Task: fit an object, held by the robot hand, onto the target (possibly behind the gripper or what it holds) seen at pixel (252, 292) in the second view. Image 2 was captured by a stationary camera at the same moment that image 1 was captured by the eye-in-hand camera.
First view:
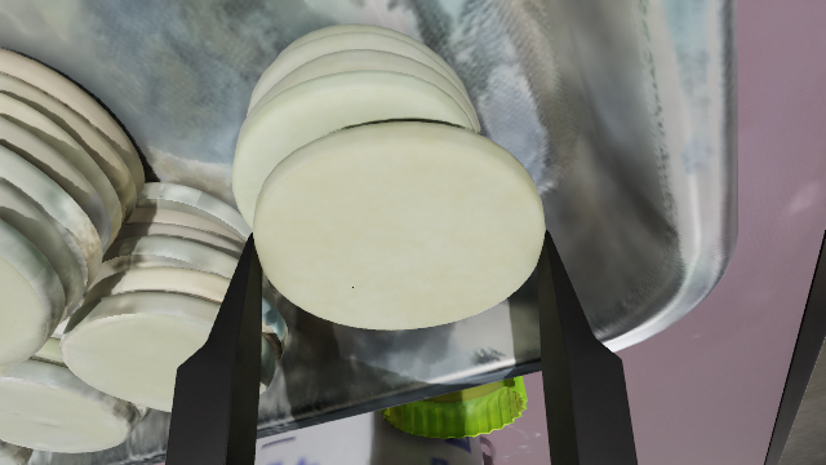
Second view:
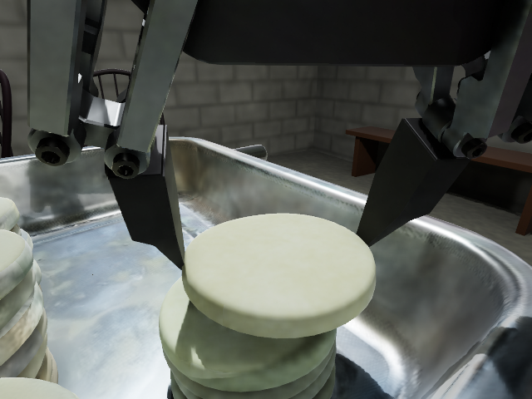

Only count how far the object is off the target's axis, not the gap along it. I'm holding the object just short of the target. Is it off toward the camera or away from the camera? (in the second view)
It's off away from the camera.
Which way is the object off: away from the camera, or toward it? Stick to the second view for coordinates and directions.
away
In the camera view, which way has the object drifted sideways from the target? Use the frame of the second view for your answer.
To the right
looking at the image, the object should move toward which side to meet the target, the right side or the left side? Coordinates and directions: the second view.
the left side
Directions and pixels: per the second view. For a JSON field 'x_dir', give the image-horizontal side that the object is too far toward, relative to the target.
right
